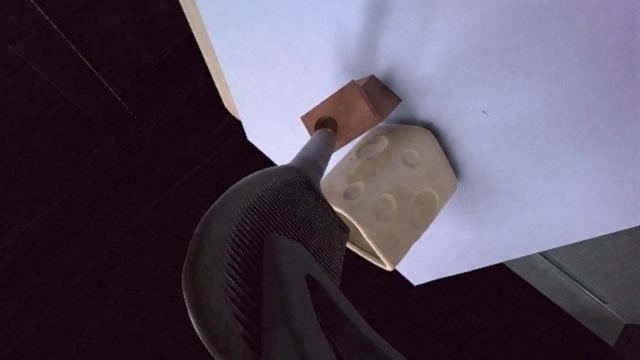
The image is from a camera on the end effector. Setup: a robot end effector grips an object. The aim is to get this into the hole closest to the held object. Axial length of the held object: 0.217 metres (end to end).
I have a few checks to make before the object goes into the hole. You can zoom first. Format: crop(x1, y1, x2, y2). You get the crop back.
crop(270, 90, 380, 200)
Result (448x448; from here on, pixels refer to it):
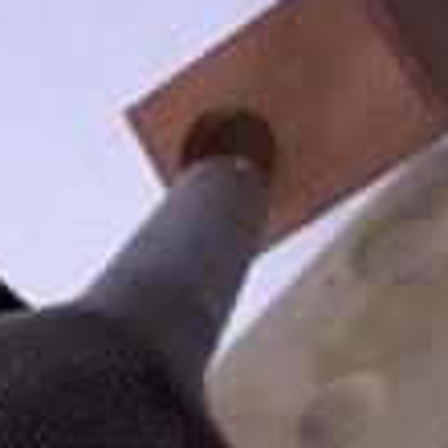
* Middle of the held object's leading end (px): (224, 201)
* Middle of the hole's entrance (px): (228, 154)
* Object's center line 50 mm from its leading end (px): (183, 261)
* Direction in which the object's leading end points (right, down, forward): [0.15, -0.31, 0.94]
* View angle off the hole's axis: 22.0°
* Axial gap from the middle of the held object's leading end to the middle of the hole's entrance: 13.3 mm
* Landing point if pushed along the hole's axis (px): (248, 206)
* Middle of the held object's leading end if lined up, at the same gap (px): (203, 147)
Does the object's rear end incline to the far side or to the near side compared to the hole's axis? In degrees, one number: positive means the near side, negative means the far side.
16.9
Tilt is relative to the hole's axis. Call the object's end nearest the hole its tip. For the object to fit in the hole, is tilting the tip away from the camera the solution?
No
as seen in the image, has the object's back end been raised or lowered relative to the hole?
it's been lowered.
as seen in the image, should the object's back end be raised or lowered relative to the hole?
it should be raised.
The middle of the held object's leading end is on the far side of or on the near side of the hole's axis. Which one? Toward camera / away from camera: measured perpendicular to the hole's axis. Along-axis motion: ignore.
Near side
